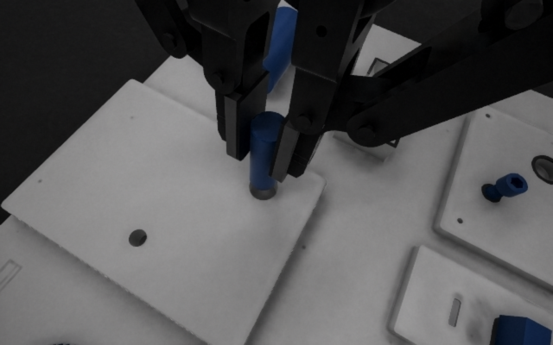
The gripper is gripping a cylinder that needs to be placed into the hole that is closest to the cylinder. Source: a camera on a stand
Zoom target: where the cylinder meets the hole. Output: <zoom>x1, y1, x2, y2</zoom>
<zoom>230, 100, 330, 200</zoom>
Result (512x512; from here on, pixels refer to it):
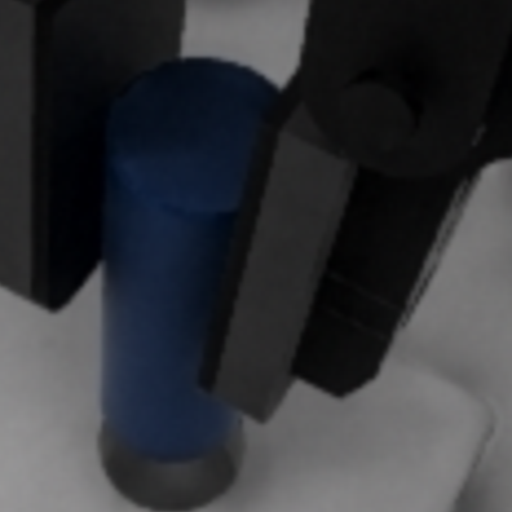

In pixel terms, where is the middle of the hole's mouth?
(172, 443)

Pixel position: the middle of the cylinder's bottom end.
(171, 398)

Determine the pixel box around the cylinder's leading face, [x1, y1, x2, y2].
[99, 335, 241, 464]

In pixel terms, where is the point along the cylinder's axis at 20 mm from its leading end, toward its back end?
(181, 312)

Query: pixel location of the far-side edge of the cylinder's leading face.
(174, 335)

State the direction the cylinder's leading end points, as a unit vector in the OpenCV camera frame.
[-0.10, 0.44, 0.89]

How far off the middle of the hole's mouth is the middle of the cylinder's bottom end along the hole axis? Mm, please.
7.9 mm

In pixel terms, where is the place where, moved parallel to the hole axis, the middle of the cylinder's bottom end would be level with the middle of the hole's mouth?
(169, 424)

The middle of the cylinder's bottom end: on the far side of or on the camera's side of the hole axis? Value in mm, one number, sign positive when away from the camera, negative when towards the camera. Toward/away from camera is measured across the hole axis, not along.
2.3

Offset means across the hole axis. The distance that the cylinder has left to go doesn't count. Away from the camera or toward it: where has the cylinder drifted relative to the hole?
Away from it

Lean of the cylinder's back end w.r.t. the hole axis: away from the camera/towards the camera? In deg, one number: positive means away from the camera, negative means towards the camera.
3

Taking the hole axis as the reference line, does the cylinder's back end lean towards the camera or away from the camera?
away

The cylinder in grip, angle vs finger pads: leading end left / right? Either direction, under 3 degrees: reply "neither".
neither

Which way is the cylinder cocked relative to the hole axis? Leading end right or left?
left

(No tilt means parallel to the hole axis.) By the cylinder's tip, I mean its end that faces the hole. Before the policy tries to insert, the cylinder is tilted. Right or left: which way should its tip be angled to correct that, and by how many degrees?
Right, 2 degrees
